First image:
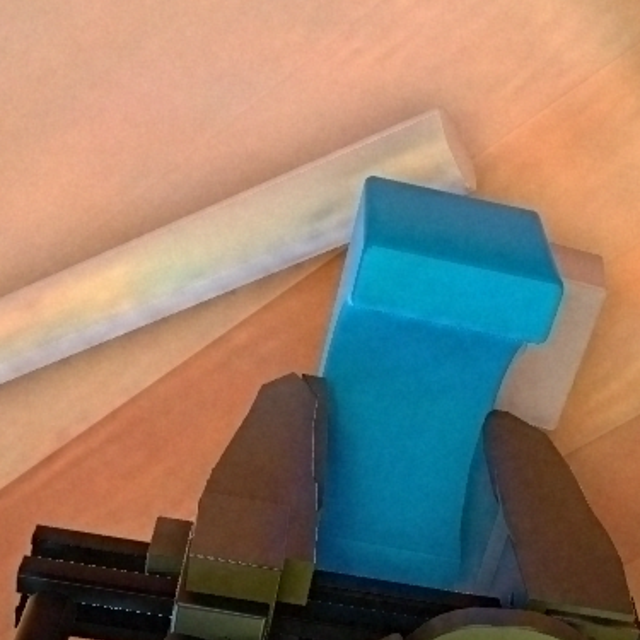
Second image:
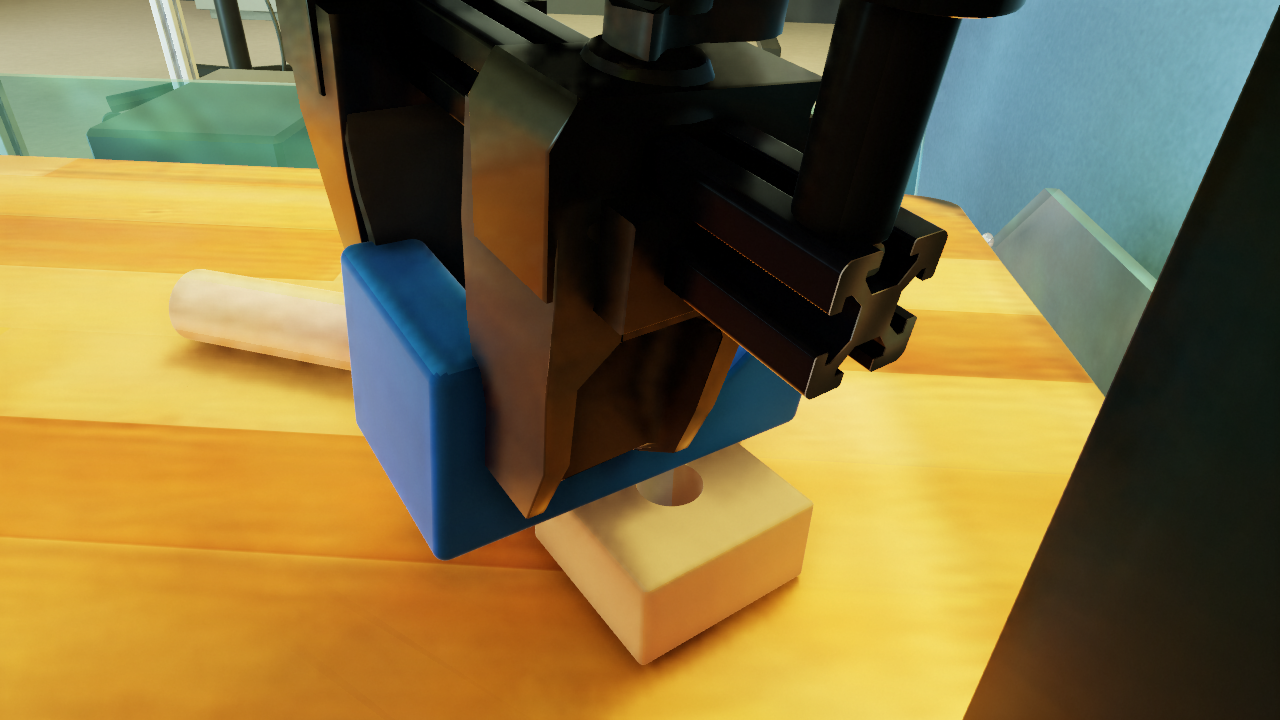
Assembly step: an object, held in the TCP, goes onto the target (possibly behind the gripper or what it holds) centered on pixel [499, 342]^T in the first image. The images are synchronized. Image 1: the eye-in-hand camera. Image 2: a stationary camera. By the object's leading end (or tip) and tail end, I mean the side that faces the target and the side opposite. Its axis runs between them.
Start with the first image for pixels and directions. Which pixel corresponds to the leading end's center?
[409, 351]

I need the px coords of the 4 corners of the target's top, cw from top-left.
[437, 244], [608, 287], [556, 432], [398, 393]

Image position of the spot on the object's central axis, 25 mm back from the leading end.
[413, 429]

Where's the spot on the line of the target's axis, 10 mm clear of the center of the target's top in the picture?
[497, 371]

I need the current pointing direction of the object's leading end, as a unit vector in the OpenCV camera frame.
[0.01, -0.48, 0.88]

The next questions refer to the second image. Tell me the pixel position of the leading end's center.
[587, 424]

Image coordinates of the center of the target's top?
[670, 482]

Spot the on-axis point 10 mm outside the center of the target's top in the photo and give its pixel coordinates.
[673, 426]

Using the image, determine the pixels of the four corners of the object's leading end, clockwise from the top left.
[354, 426], [687, 327], [796, 422], [438, 569]

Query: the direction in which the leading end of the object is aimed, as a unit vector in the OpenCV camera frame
[-0.13, 0.80, 0.59]

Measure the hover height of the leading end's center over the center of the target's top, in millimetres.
3 mm

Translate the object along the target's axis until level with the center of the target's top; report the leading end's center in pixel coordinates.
[588, 440]

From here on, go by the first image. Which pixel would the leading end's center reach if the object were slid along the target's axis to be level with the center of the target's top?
[410, 343]

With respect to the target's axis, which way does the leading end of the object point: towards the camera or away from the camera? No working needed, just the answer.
Away

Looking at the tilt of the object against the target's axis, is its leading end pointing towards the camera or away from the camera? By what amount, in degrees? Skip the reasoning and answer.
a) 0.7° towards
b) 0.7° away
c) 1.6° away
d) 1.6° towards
c

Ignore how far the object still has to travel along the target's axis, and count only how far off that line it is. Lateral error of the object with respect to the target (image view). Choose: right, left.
Left

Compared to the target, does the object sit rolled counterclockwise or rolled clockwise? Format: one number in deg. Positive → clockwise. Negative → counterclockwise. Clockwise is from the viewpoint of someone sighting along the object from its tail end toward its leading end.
+0.8

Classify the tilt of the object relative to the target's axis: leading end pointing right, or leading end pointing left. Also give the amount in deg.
Left, 7.1°

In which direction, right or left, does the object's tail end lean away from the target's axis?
Right

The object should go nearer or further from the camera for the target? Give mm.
Nearer, 2 mm.

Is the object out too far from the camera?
Yes

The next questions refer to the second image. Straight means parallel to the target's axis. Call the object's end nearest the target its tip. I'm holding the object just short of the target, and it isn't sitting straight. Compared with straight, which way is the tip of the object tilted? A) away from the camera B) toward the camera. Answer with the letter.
A

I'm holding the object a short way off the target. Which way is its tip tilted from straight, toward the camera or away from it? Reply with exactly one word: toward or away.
away
